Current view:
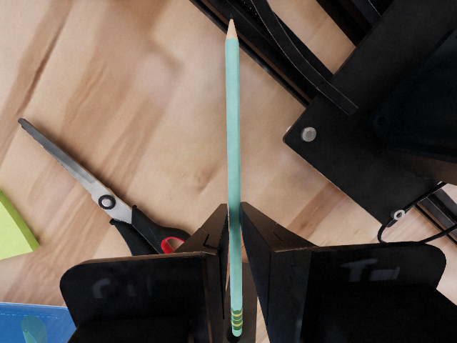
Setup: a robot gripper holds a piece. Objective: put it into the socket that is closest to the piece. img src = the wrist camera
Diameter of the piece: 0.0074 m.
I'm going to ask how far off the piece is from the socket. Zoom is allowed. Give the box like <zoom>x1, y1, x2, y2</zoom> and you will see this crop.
<zoom>180, 243, 280, 343</zoom>
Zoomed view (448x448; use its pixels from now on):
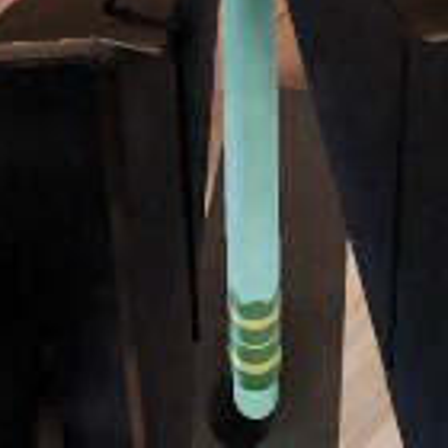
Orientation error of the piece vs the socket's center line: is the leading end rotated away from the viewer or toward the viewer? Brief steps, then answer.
If it were straight, the piece would be seen about 30° from end-on
It's seen about 41° from end-on
Its back end leans 41 - 30 = 11° away from the viewer, so its leading end points toward the viewer
Final answer: Toward
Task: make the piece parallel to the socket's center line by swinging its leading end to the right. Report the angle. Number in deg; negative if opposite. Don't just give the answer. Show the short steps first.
Leading end at (255, 400)
50 mm back along its center line: (250, 79)
If it were straight, that would be at (261, 132)
The difference has a component of 11.5 px to the left
At about 7.56 px/mm, that's 11.5 / 7.56 = 1.5 mm
Its back end leans asin(1.5 / 50) = 2° that way, so its leading end points to the right
Final answer: -2
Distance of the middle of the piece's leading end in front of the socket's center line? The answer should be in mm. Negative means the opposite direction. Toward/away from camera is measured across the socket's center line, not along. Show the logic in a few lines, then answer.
Leading end at (255, 400), socket at (239, 409)
Gap along the axis ≈ 2.8 mm
Pushed straight in, it lands at (255, 413)
Its miss has a component of 2.5 px toward the viewer
Scale that way ≈ 8.03 px/mm
Offset = 2.5 / 8.03 = 0.3 mm
Final answer: +0.3
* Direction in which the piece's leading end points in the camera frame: [0.02, 0.99, 0.12]
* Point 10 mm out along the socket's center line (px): (240, 362)
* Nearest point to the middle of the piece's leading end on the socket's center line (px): (239, 397)
